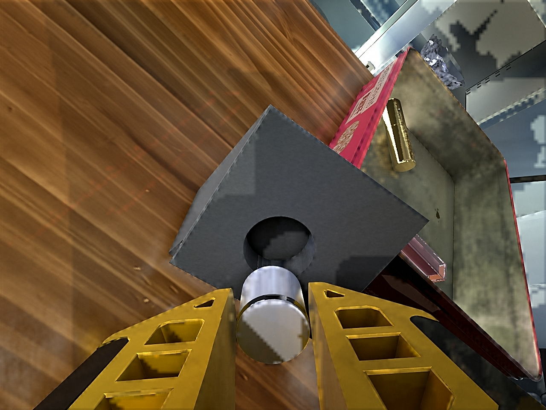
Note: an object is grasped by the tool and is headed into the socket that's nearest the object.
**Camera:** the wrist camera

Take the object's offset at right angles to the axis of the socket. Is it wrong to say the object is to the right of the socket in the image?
Yes
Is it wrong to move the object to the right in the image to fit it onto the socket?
No
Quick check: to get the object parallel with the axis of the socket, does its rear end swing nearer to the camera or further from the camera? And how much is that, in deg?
further, 5.2°
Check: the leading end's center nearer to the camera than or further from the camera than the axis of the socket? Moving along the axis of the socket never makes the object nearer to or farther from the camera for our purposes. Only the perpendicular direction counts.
further
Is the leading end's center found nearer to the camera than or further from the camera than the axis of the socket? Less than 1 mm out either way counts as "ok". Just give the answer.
further
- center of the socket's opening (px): (279,249)
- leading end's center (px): (271,291)
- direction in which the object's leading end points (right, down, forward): [-0.03, -0.26, 0.96]
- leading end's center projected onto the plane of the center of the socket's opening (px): (271,287)
